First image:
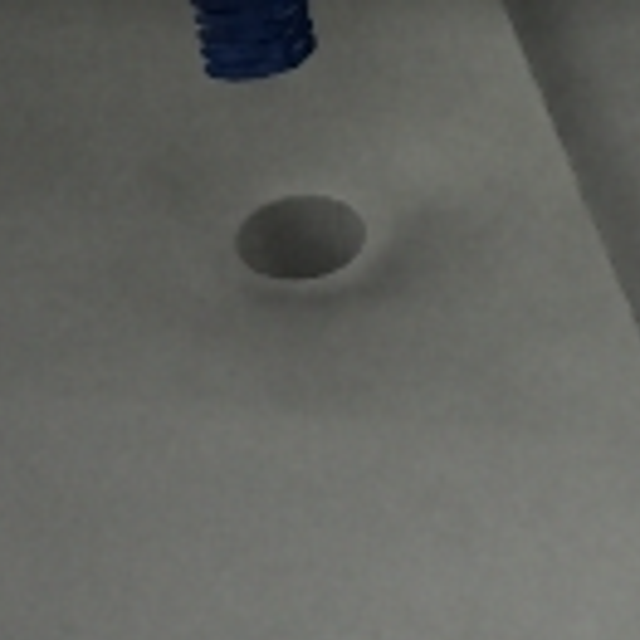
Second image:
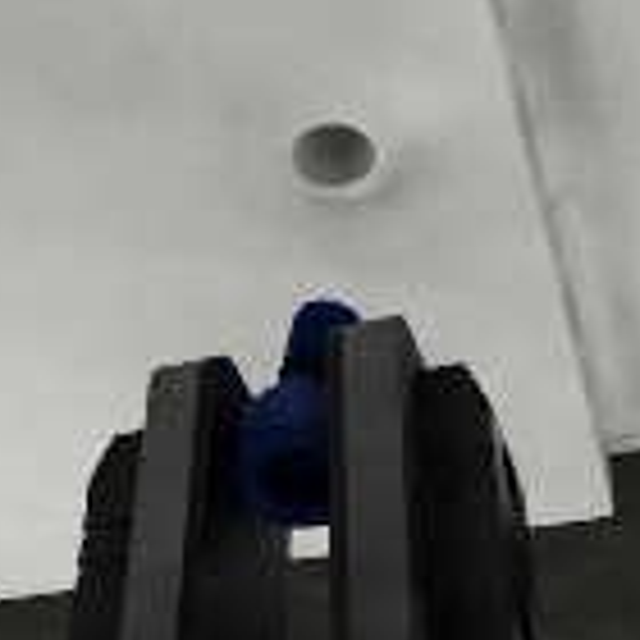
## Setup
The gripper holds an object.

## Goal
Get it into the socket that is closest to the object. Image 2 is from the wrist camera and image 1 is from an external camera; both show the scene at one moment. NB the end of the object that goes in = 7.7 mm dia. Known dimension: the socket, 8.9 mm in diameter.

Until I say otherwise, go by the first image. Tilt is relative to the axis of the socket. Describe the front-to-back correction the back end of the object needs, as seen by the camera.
Leaning toward the camera

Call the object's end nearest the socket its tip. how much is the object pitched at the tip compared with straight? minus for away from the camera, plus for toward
+18°

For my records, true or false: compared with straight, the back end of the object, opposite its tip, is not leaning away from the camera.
False

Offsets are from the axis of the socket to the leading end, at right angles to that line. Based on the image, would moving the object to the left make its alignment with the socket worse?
Yes

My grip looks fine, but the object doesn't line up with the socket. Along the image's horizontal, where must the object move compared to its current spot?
To the right of it.

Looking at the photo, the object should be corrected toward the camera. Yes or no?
No

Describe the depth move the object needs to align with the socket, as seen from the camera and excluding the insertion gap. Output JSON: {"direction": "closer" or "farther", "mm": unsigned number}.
{"direction": "farther", "mm": 5.3}

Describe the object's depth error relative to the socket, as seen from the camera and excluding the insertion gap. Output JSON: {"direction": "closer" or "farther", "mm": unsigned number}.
{"direction": "closer", "mm": 5.3}
